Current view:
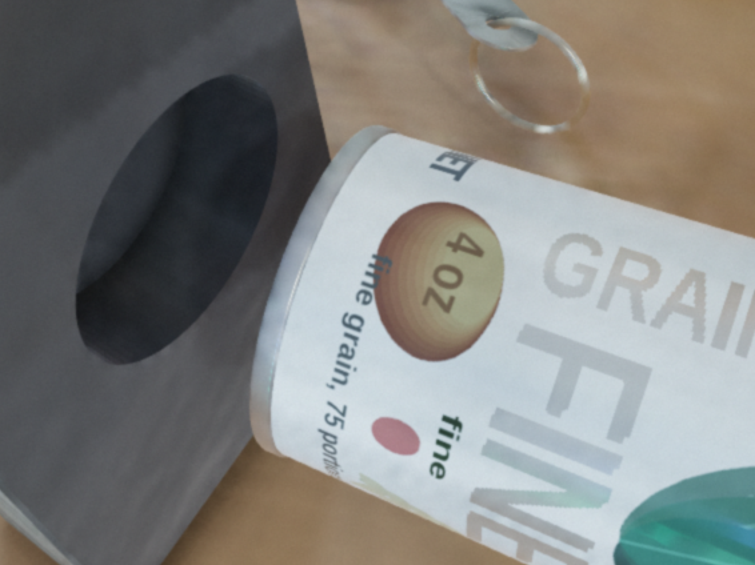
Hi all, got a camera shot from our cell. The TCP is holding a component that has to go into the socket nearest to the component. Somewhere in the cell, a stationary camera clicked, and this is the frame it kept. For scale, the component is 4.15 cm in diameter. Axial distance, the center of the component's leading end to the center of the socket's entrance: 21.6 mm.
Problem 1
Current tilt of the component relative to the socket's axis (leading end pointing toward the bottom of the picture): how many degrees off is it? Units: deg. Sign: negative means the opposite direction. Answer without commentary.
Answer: 8.1
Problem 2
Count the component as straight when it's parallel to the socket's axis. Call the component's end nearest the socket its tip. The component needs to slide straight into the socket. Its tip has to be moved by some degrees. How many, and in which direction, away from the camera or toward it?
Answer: 5.0 degrees, away from the camera.
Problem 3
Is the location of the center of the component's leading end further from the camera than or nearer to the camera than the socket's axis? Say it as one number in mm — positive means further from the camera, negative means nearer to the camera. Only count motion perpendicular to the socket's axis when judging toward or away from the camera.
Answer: -1.1
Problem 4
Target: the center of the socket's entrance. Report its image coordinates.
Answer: (184, 223)
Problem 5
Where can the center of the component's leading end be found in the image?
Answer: (325, 287)
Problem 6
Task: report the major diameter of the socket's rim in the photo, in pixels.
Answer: 320 px
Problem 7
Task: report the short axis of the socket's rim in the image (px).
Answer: 149 px
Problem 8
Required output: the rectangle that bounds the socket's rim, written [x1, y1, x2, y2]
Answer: [76, 74, 277, 364]
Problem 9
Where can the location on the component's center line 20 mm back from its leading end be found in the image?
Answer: (489, 348)
